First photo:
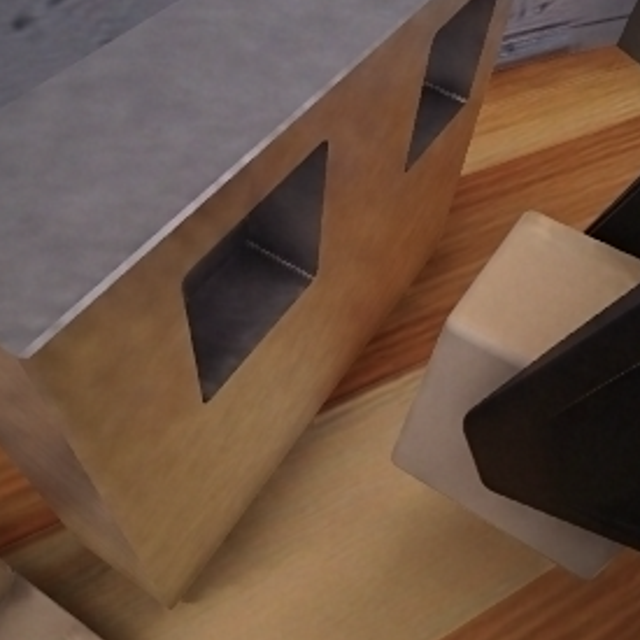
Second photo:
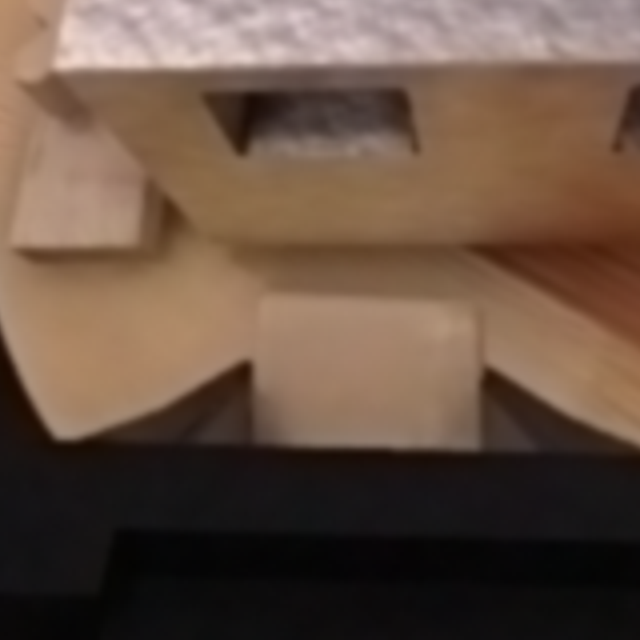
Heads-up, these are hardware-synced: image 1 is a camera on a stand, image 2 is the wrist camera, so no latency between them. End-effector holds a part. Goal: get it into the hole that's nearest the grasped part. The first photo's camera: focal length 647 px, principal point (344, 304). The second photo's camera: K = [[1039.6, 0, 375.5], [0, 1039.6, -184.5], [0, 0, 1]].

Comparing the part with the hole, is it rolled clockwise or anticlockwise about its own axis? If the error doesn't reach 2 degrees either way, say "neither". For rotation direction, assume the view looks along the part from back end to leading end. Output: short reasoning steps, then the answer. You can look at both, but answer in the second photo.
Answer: Across its leading end, its midline runs from (257, 311) to (464, 320)
Matched to the hole, that would run from (259, 315) to (466, 316)
So it's rolled about 12° clockwise
Answer: Clockwise
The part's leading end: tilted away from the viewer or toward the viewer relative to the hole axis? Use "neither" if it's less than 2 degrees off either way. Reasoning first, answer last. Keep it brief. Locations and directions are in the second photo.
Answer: If it were straight, the part would be seen about 81° from end-on
It's seen about 80° from end-on
Its back end leans 81 - 80 = 1° toward the viewer, so its leading end points away from the viewer
Answer: neither
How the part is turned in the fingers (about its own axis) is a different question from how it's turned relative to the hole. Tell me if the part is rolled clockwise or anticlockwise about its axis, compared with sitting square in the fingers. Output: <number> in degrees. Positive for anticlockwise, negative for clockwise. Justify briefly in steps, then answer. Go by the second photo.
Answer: Across its leading end, its midline runs from (257, 311) to (464, 320)
Square in the fingers, that would run from (257, 313) to (466, 318)
So it's rolled about 6° clockwise
Answer: -6
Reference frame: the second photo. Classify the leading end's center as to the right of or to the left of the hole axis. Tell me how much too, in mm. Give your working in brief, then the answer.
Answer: Leading end at (362, 316), hole at (316, 125)
Gap along the axis ≈ 27.9 mm
Pushed straight in, it lands at (366, 125)
Its miss has a component of 50.0 px to the right
Scale that way ≈ 6.24 px/mm
Offset = 50.0 / 6.24 = 8.0 mm
Answer: Right, 8.0 mm
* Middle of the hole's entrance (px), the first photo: (264, 277)
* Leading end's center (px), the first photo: (456, 333)
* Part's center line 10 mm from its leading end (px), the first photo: (521, 368)
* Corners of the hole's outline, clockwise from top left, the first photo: (179, 278), (329, 134), (317, 276), (203, 407)
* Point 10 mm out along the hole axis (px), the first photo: (321, 309)
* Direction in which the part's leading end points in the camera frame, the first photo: [-0.85, -0.46, 0.26]
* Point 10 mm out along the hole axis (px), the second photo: (312, 189)
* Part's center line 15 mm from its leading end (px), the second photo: (358, 436)
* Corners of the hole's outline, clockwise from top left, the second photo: (197, 91), (408, 88), (419, 154), (238, 156)
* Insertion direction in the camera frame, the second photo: [0.02, -0.82, 0.58]
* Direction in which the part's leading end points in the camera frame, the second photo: [0.02, -0.81, 0.59]
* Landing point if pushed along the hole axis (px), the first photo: (294, 246)
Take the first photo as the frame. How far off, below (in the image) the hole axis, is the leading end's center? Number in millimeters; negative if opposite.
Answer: -6.2
